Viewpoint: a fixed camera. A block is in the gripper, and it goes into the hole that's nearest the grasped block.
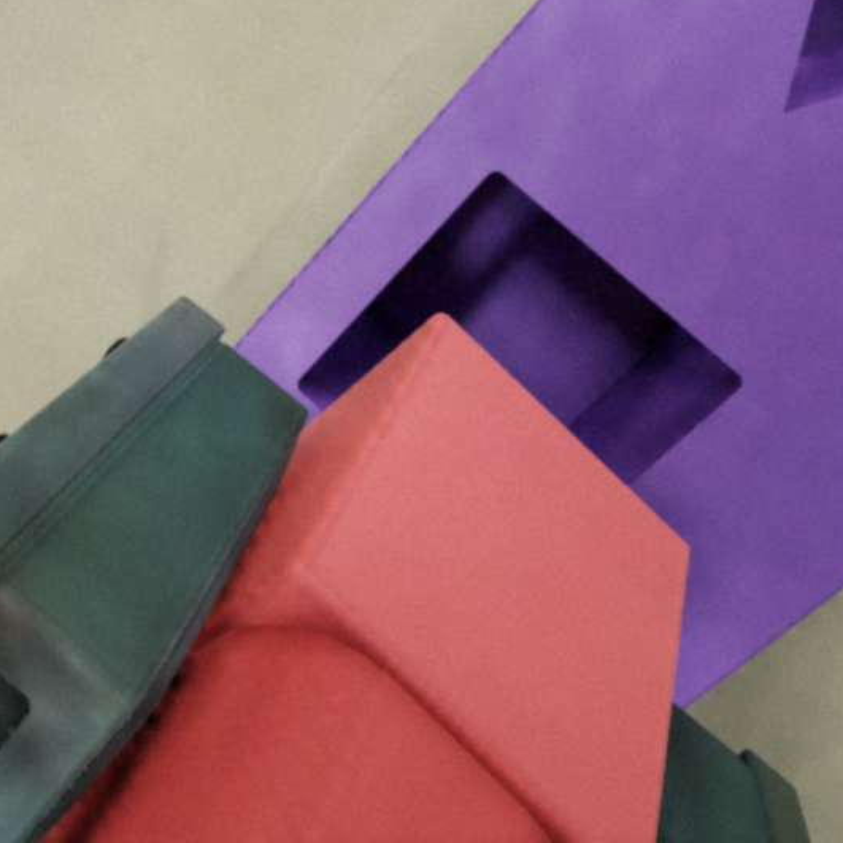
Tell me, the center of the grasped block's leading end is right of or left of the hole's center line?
Left
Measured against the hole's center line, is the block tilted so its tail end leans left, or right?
Left
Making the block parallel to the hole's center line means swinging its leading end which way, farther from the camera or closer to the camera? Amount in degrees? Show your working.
If it were straight, the block would be seen about 27° from end-on
It's seen about 37° from end-on
Its tail end leans 37 - 27 = 10° farther from the camera, so its leading end points closer to the camera
Answer: Farther, 10°
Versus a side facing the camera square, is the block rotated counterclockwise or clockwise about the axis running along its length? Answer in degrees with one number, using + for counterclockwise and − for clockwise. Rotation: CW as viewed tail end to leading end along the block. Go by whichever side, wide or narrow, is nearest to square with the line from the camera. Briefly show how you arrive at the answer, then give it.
Across its leading end, its midline runs from [333, 401] to [565, 626]
Square to the camera, that would run from [304, 446] to [604, 586]
So it's rolled about 25° clockwise
Answer: -25
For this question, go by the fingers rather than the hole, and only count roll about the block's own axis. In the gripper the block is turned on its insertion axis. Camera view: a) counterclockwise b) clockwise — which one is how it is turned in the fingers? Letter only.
b
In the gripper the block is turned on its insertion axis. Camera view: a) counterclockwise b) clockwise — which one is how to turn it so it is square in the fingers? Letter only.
a
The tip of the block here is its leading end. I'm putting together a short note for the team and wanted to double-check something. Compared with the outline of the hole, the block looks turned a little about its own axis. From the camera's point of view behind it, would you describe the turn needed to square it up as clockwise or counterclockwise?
Counterclockwise
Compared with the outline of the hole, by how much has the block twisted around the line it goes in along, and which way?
Clockwise, 3°.
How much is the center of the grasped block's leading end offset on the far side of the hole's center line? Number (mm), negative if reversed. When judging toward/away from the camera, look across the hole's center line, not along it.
9.2
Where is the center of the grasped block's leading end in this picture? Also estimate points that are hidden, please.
[448, 513]
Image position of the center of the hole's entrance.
[506, 383]
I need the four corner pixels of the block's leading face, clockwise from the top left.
[240, 483], [442, 307], [695, 549], [454, 693]
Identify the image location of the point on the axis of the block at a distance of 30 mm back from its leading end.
[355, 734]
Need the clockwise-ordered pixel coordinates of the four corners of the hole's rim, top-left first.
[495, 167], [747, 381], [516, 584], [293, 385]
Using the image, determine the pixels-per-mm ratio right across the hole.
9.7
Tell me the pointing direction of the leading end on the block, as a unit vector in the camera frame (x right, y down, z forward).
[0.42, -0.36, 0.83]
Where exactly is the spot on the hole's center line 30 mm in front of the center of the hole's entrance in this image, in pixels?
[479, 505]
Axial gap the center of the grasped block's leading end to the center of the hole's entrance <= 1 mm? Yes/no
No
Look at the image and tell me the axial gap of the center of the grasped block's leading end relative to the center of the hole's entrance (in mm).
14.8 mm
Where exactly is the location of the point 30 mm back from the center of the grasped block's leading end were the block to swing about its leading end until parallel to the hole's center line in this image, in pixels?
[400, 691]
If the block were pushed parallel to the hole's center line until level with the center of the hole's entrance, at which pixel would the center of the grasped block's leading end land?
[464, 453]
